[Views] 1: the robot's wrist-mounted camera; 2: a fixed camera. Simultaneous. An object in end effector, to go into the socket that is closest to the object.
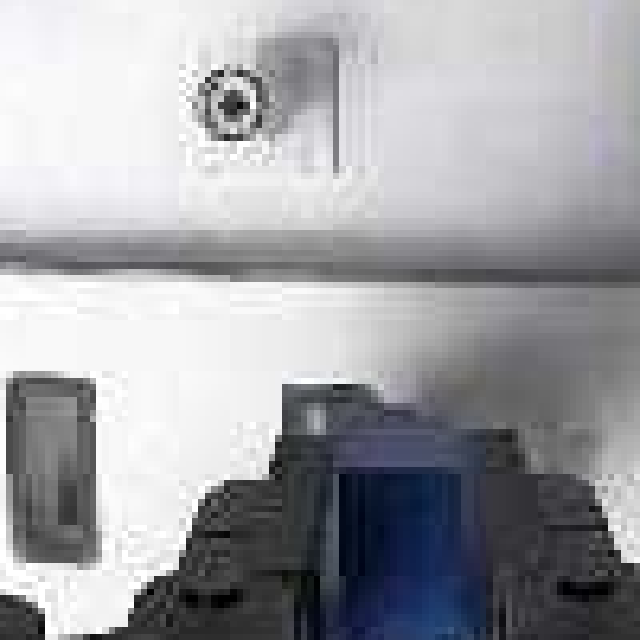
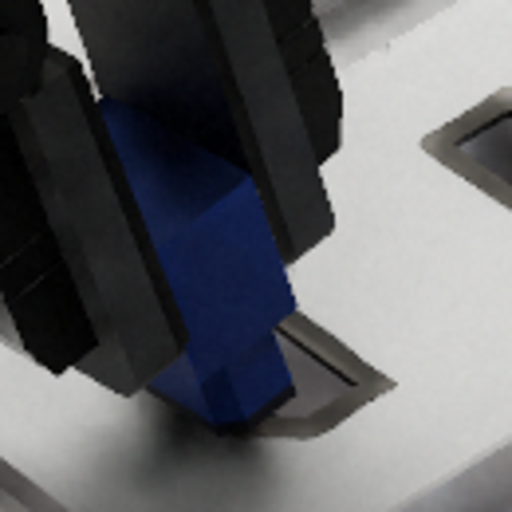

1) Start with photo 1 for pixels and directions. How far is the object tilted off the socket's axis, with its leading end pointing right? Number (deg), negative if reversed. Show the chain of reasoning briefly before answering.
Leading end at (398, 471)
20 mm back along its center line: (398, 541)
If it were straight, that would be at (365, 511)
The difference has a component of 32.4 px right
At about 9.69 px/mm, that's 32.4 / 9.69 = 3.3 mm
Its tail end leans asin(3.3 / 20) = 9° that way, so its leading end points left
=> -9

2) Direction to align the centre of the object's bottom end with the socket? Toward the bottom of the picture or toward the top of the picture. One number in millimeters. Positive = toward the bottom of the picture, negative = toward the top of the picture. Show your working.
Leading end at (398, 471), socket at (344, 485)
Gap along the axis ≈ 2.8 mm
Pushed straight in, it lands at (402, 467)
Its miss has a component of 20.4 px toward the top of the picture
Scale that way ≈ 8.25 px/mm
Offset = 20.4 / 8.25 = 2.5 mm
=> 2.5

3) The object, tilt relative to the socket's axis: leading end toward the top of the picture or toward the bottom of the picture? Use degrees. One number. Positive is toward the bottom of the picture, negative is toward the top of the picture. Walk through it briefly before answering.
Leading end at (398, 471)
20 mm back along its center line: (398, 541)
If it were straight, that would be at (365, 511)
The difference has a component of 29.4 px toward the bottom of the picture
At about 9.38 px/mm, that's 29.4 / 9.38 = 3.1 mm
Its tail end leans asin(3.1 / 20) = 9° that way, so its leading end points toward the top of the picture
=> -9

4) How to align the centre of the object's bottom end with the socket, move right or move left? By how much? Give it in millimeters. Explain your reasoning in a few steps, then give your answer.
Leading end at (398, 471), socket at (344, 485)
Gap along the axis ≈ 2.8 mm
Pushed straight in, it lands at (402, 467)
Its miss has a component of 57.9 px right
Scale that way ≈ 8.41 px/mm
Offset = 57.9 / 8.41 = 6.9 mm
=> Left, 6.9 mm
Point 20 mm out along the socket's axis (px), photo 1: (305, 525)
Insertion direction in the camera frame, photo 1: [0.17, 0.07, 0.98]
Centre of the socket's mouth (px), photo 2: (250, 359)
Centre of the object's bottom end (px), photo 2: (209, 384)
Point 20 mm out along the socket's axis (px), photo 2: (241, 193)
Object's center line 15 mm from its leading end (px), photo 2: (164, 263)
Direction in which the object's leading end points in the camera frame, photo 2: [0.25, 0.74, 0.63]
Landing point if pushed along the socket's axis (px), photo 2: (211, 407)
